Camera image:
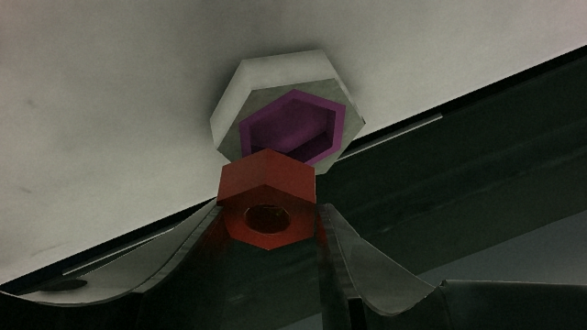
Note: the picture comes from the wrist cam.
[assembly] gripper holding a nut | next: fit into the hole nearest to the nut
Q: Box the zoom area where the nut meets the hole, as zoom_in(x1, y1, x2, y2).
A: zoom_in(140, 20, 410, 290)
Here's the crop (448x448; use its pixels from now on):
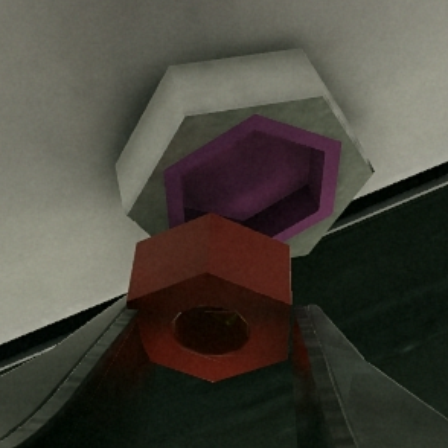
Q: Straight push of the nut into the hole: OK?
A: Not yet. Swing the nut's rear end 14° right and 4° to the far side, pivoting on its leading end. Move the nut 11.9 mm right and 1.7 mm to the near side. Then guide it straight in.
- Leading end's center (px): (214, 272)
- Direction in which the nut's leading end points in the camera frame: [0.02, -0.73, 0.69]
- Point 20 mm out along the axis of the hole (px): (280, 268)
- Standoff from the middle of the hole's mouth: 14.9 mm
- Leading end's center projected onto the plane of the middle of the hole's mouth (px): (199, 217)
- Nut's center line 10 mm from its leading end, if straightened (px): (225, 314)
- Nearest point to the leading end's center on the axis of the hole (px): (272, 248)
